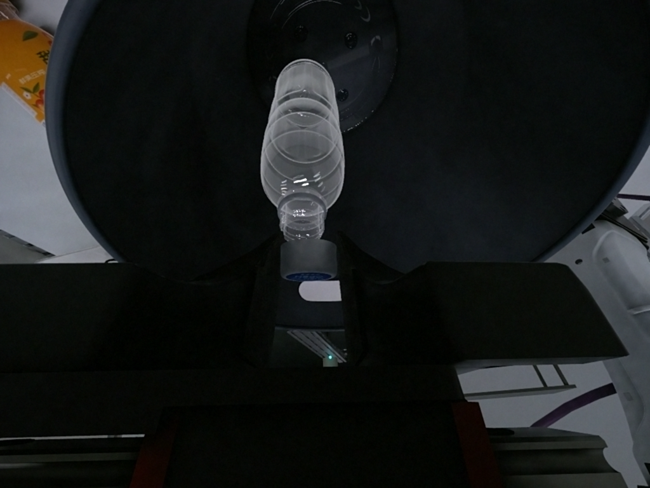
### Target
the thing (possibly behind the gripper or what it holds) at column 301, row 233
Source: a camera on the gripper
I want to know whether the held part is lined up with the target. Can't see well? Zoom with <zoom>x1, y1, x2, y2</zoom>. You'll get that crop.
<zoom>260, 180, 370, 290</zoom>
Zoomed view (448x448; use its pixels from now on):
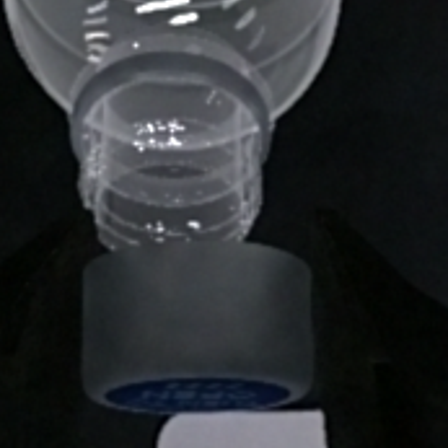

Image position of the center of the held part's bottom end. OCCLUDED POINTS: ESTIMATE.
(197, 276)

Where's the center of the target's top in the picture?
(169, 217)

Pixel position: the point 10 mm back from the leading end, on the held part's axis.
(198, 348)

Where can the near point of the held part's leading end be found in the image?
(199, 238)

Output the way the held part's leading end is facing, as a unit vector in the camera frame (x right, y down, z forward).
[-0.03, -0.95, 0.31]

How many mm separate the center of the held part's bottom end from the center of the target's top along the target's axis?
13.8 mm

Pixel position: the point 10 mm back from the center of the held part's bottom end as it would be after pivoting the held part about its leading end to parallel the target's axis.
(198, 338)

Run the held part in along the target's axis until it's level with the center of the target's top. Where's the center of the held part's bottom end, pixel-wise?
(197, 201)

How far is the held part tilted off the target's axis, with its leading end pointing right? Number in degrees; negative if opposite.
0

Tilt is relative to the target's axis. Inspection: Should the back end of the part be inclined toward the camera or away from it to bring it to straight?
The back end should be inclined 20° toward the camera.

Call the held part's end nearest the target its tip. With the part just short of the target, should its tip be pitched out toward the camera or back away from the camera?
Back away from the camera

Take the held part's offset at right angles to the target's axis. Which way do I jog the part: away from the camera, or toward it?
away

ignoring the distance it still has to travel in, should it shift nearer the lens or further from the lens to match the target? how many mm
further from the lens, 3.6 mm
